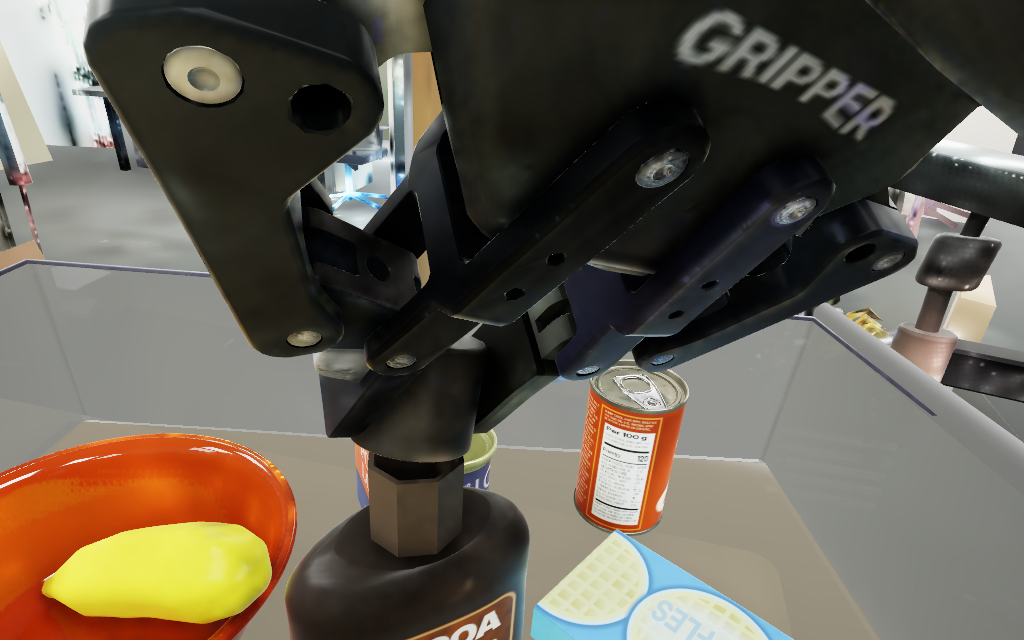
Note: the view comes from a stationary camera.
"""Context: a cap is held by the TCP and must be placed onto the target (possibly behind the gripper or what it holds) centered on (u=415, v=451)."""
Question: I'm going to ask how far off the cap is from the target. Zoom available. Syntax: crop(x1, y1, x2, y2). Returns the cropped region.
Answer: crop(290, 310, 510, 530)
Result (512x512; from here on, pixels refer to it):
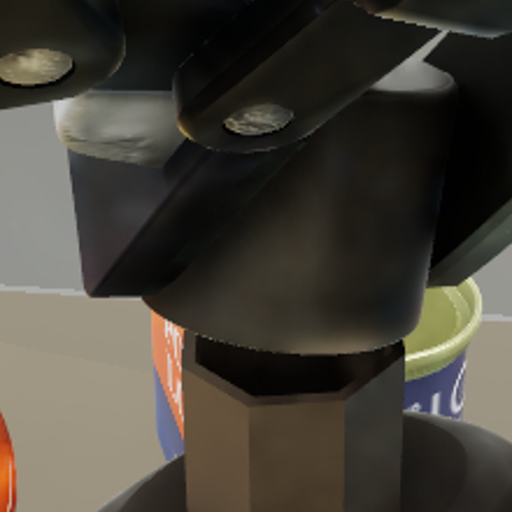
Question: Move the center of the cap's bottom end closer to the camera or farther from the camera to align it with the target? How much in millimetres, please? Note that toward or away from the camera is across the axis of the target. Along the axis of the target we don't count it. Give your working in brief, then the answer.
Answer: Lower end at (280, 299), target at (293, 330)
Gap along the axis ≈ 4.9 mm
Pushed straight on, it lands at (280, 337)
Its miss has a component of 6.7 px closer to the camera
Scale that way ≈ 5.77 px/mm
Offset = 6.7 / 5.77 = 1.2 mm
So: farther, 1.2 mm
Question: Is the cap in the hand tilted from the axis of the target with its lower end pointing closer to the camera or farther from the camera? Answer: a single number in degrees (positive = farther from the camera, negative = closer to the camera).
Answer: -17
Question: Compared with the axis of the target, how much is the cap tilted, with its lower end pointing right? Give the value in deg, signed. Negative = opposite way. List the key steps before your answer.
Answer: Lower end at (280, 299)
10 mm back along its center line: (295, 209)
If it were straight, that would be at (279, 220)
The difference has a component of 15.7 px right
At about 9.7 px/mm, that's 15.7 / 9.7 = 1.6 mm
Its rear end leans asin(1.6 / 10) = 9° that way, so its lower end points left
So: -9
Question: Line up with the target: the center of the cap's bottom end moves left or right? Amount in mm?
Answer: right, 1.3 mm
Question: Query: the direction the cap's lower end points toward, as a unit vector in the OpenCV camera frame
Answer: [-0.18, 0.98, 0.12]
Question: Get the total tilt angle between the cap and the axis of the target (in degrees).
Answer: 19 degrees
